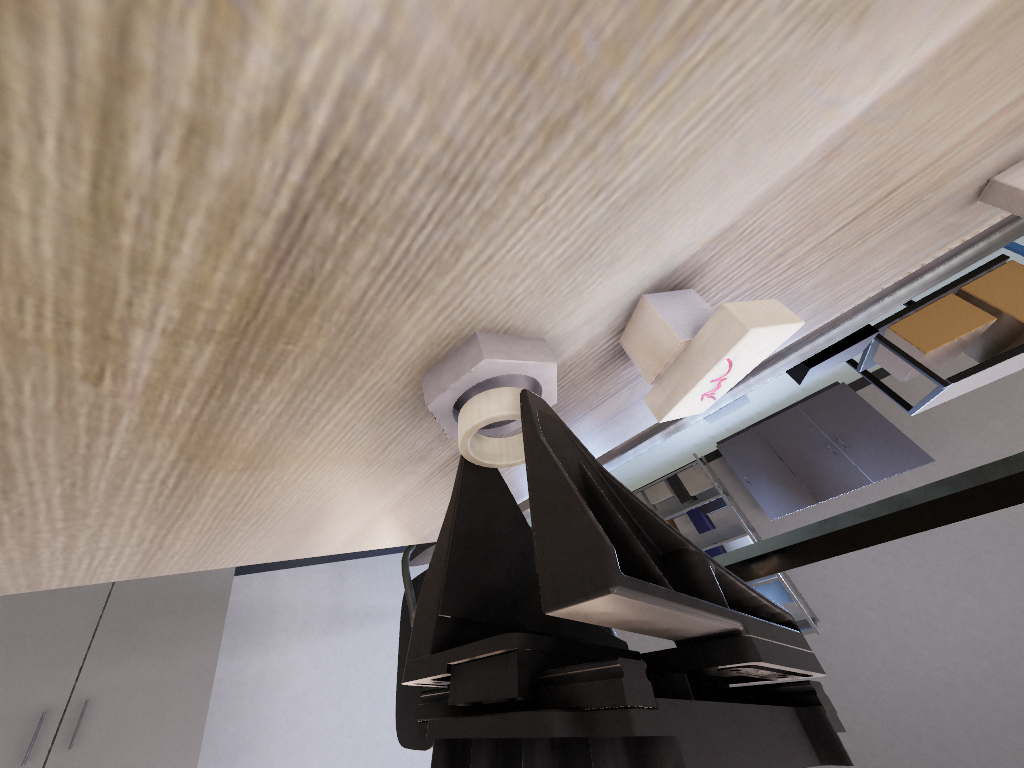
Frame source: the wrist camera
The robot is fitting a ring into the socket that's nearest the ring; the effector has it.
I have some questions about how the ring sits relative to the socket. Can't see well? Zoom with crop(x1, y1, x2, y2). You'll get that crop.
crop(430, 330, 590, 490)
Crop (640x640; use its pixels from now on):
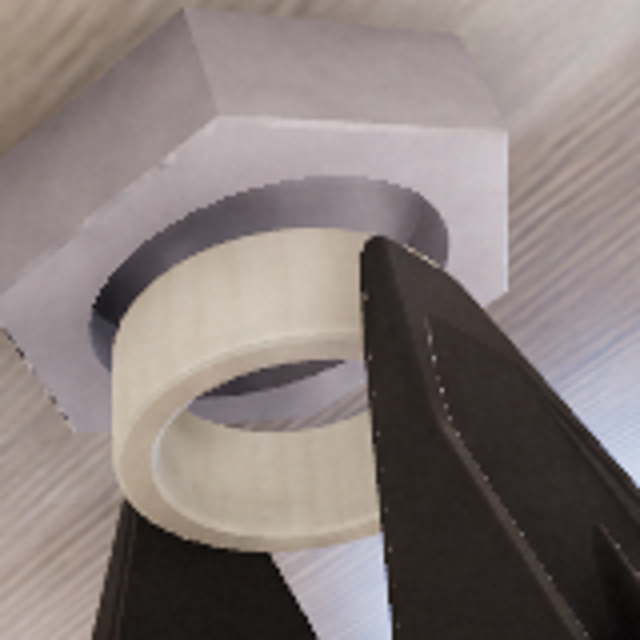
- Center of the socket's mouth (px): (274, 298)
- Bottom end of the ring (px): (292, 351)
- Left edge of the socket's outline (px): (96, 357)
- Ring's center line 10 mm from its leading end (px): (301, 420)
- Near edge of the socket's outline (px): (240, 192)
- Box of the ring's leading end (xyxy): [112, 226, 467, 452]
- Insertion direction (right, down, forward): [-0.29, -0.77, 0.56]
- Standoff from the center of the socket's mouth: 7.8 mm
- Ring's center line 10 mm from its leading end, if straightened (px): (317, 424)
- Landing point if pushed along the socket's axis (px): (275, 297)
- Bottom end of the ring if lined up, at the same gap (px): (292, 351)
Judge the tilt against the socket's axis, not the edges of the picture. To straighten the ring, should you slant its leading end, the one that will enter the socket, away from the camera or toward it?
toward
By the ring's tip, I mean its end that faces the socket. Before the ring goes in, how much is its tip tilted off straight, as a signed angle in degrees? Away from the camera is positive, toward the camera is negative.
+10°
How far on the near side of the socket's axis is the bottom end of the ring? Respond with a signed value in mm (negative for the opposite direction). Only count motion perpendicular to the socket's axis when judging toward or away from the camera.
0.0
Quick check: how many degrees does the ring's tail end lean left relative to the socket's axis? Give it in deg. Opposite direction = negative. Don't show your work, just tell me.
9
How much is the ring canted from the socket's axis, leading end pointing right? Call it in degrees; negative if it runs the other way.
9
